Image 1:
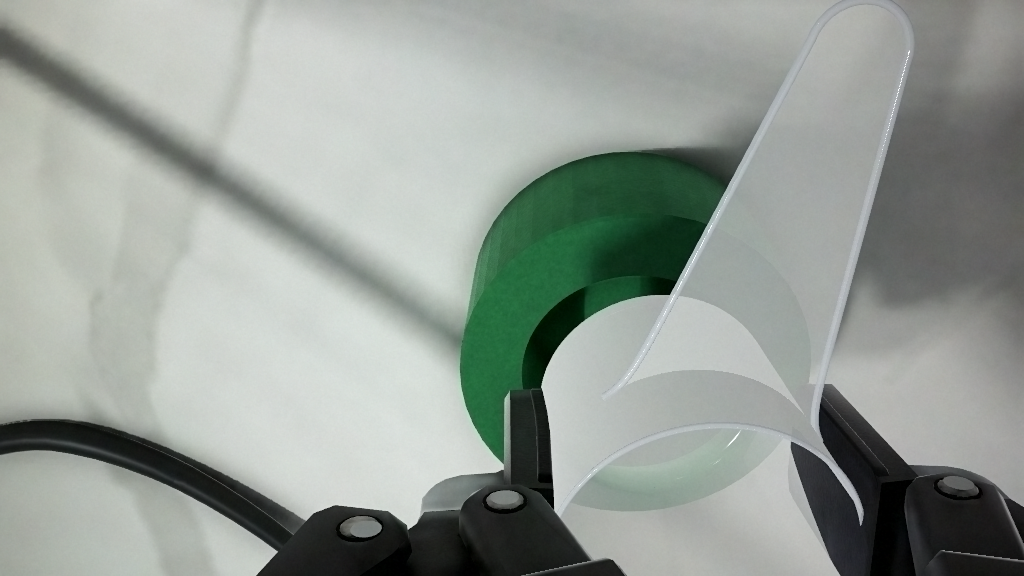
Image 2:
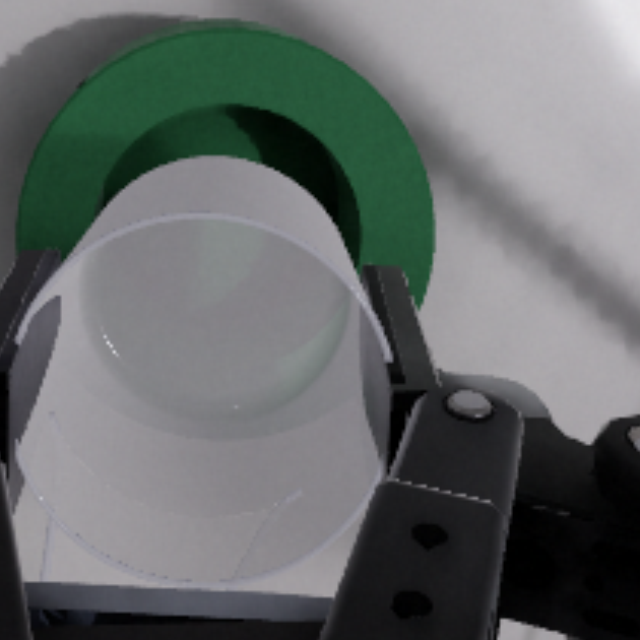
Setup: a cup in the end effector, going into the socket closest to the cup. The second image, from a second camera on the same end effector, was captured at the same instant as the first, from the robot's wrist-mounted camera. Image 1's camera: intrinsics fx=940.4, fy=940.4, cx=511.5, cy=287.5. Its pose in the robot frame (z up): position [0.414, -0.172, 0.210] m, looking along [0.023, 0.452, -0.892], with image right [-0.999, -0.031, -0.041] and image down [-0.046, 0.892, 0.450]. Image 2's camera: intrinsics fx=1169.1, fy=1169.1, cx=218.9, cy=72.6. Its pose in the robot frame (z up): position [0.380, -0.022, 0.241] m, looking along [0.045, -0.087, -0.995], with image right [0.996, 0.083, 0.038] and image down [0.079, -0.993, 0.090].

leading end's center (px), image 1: (652, 391)
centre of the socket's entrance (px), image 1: (633, 376)
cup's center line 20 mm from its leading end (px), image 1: (670, 451)
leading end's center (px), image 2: (215, 286)
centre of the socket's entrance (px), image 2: (227, 238)
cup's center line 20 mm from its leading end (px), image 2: (209, 327)
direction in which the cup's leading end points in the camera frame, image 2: [0.03, -0.12, 0.99]
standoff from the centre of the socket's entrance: 1.32 cm
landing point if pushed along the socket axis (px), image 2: (212, 265)
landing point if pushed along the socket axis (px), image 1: (646, 356)

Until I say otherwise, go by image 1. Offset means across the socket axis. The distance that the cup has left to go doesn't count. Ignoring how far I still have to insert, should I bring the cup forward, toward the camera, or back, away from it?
I should bring it back.

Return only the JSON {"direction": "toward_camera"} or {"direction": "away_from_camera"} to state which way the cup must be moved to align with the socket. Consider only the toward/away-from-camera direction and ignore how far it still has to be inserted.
{"direction": "away_from_camera"}

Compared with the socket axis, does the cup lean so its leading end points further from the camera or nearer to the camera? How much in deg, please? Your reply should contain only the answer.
1 degree further

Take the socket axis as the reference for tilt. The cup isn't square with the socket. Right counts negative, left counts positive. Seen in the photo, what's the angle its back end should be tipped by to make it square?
4°

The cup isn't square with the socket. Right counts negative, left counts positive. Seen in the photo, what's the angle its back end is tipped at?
-4°

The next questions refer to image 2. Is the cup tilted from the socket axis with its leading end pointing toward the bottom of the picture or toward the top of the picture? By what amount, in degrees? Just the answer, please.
2 degrees up
